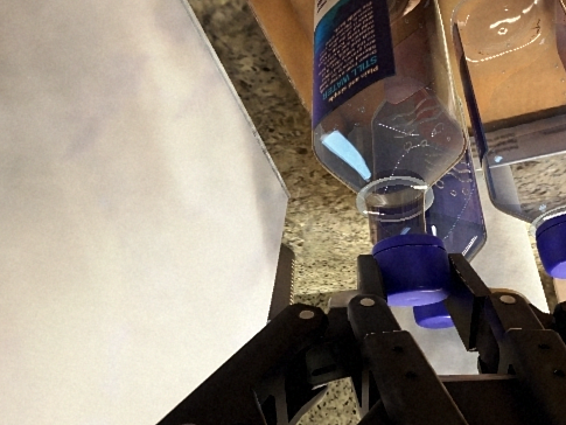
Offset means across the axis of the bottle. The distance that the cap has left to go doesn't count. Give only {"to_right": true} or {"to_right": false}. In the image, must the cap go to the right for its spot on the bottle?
{"to_right": false}

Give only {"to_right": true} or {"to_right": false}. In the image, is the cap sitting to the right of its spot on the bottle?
{"to_right": true}

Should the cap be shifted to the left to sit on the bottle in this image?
Yes

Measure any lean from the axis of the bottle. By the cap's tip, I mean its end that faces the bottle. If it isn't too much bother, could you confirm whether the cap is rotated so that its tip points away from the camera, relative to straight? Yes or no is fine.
No

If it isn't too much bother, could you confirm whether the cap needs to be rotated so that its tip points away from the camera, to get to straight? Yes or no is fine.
Yes

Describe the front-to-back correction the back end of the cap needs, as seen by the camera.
Leaning toward the camera
